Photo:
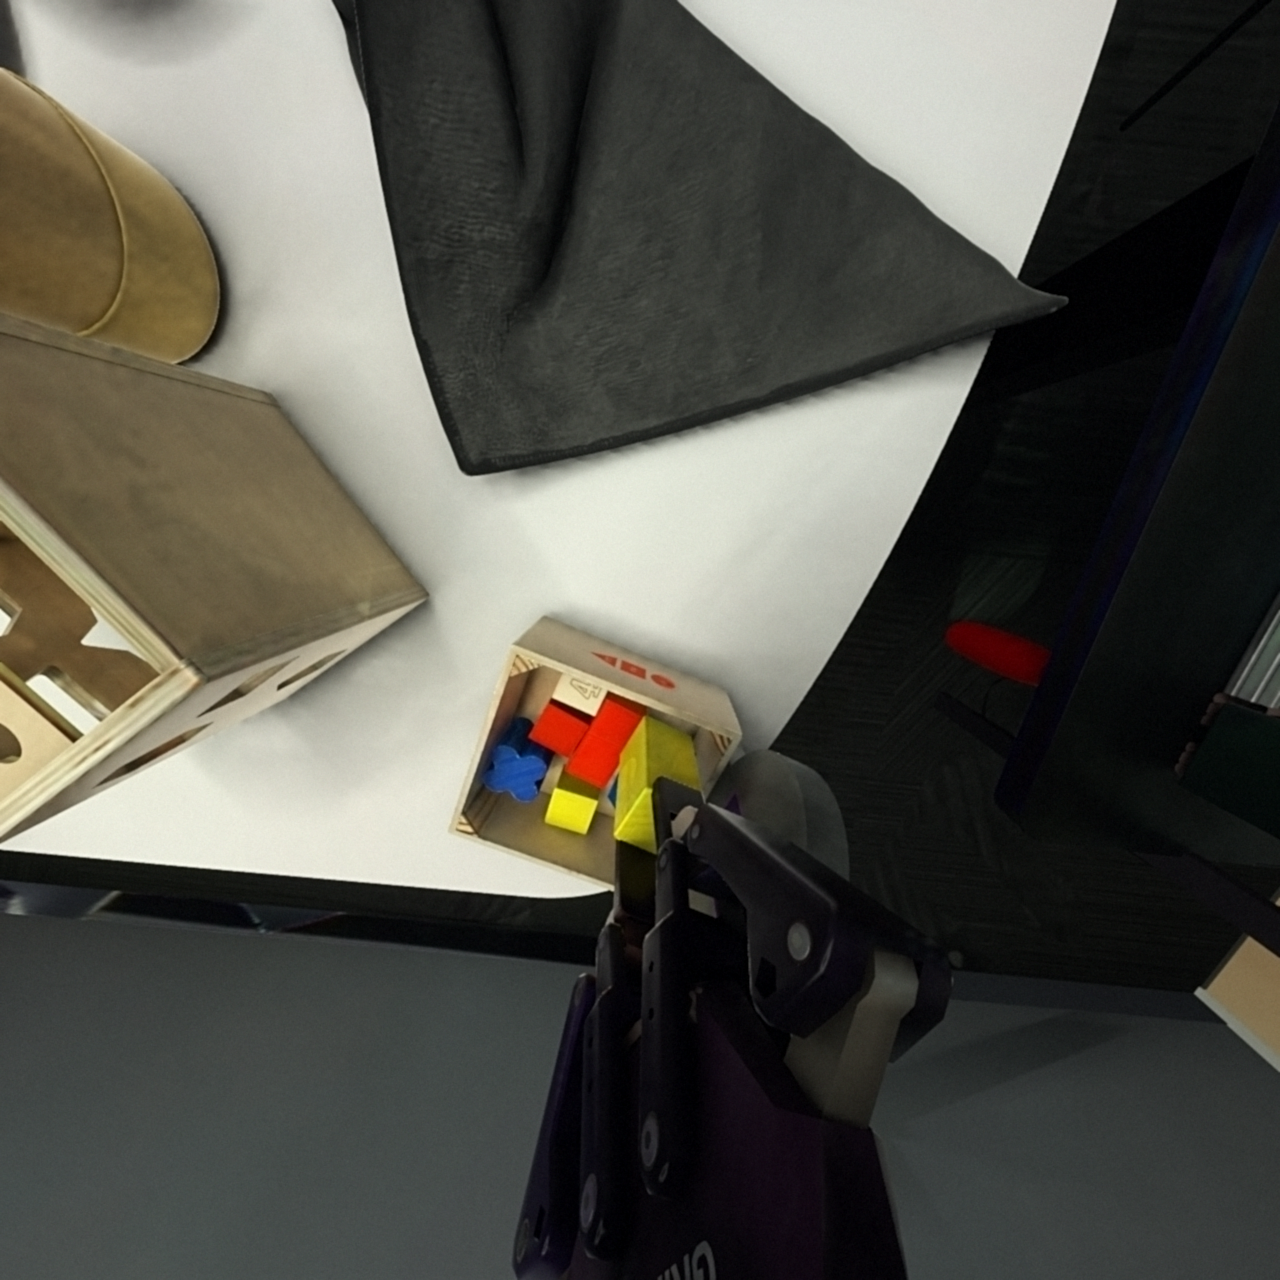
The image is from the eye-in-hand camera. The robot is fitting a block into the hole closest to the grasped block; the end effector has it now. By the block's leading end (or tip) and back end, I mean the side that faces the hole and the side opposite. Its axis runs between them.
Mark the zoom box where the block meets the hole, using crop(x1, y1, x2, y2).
crop(530, 590, 930, 990)
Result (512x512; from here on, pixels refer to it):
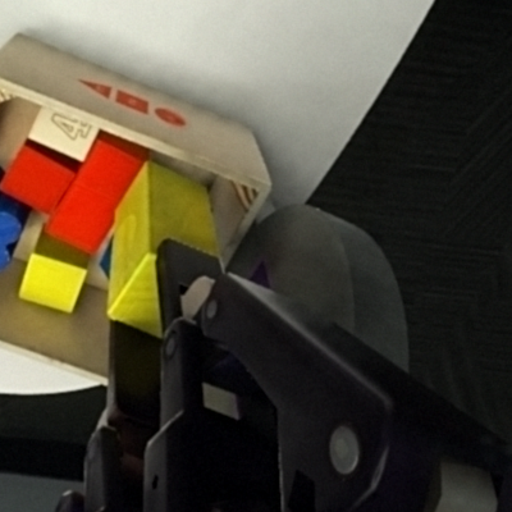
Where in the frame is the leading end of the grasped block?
(196, 259)
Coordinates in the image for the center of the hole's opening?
(254, 348)
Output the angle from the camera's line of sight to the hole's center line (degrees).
64°
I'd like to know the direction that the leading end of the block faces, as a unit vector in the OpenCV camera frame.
[0.88, 0.45, 0.16]
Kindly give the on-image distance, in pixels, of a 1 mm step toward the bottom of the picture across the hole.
2.9
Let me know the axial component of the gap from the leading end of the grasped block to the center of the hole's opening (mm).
32.7 mm
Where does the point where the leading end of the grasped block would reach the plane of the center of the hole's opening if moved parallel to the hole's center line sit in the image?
(272, 291)
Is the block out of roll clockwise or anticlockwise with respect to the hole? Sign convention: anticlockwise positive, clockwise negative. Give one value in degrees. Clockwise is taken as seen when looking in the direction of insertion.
0
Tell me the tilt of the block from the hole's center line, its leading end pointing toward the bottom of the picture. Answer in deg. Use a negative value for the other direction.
+1
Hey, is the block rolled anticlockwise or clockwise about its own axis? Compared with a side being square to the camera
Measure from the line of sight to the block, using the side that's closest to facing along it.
clockwise
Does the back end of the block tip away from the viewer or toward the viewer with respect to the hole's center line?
toward
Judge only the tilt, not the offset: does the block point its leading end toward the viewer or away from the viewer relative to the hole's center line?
away
